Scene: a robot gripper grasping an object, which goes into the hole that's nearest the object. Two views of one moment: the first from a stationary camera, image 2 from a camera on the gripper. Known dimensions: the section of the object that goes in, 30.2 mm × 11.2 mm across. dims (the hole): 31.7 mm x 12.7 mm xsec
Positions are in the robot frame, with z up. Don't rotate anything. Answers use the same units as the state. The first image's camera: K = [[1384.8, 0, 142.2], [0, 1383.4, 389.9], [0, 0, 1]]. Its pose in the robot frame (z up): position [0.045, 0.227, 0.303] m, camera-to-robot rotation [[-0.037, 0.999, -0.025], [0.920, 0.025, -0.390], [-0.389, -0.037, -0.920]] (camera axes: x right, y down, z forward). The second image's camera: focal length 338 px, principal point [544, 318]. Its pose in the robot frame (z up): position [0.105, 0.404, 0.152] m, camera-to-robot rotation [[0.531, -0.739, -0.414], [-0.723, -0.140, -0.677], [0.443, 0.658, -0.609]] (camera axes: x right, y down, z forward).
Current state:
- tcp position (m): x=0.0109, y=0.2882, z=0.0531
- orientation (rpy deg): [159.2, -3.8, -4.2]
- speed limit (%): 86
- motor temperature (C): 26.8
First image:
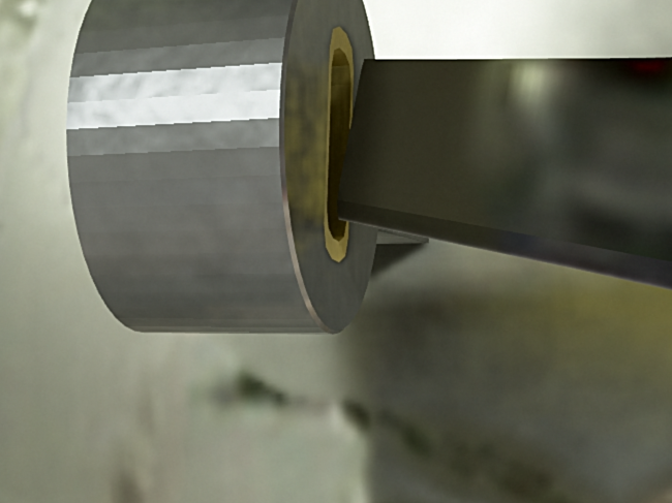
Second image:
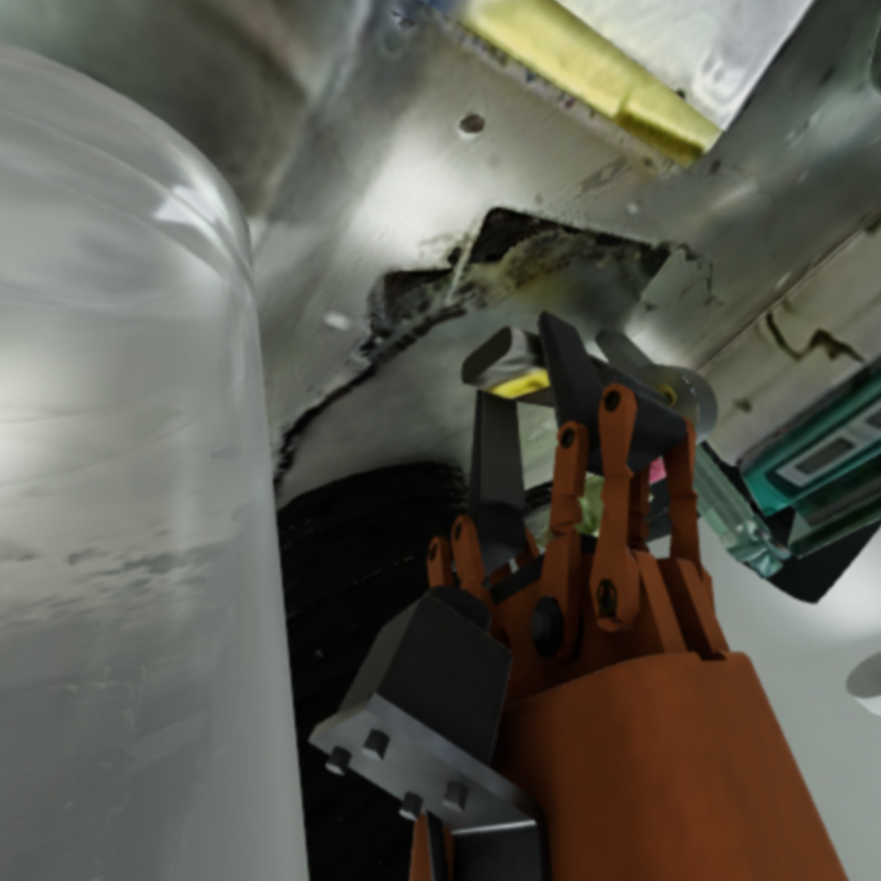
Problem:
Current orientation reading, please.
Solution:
[159.2, -3.8, -4.2]
